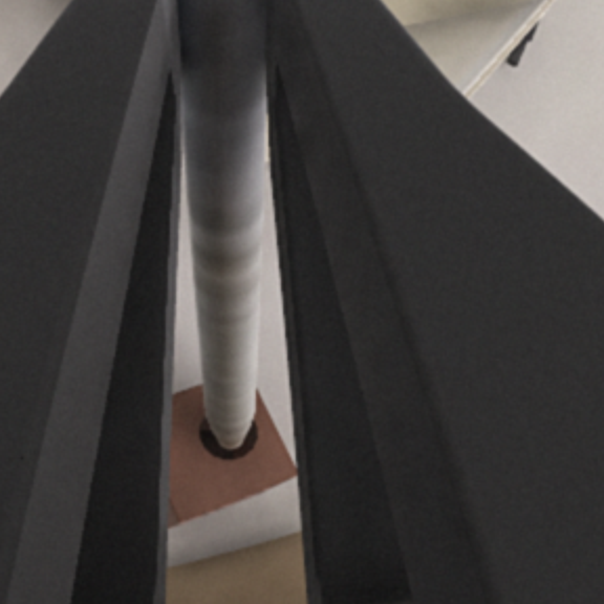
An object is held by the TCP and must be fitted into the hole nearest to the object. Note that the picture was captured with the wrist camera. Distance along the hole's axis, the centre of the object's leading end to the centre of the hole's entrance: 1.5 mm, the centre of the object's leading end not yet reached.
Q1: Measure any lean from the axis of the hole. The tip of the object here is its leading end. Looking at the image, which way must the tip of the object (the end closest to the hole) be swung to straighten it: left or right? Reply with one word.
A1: left
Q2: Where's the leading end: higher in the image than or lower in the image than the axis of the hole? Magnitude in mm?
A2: 1.9 mm lower
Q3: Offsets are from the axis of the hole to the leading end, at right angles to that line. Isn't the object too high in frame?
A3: No
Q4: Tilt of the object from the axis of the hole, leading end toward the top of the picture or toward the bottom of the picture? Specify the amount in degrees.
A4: 11° down
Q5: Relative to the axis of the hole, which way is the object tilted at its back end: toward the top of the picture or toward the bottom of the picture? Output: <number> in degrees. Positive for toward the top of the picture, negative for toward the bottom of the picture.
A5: 11
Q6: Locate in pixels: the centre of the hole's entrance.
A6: (228, 432)
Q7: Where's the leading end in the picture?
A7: (230, 439)
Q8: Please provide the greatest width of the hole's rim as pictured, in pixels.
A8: 59
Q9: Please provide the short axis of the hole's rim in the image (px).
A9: 54
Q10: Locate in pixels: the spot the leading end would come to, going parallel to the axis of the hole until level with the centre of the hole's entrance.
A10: (229, 440)
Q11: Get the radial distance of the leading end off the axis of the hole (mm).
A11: 1.9
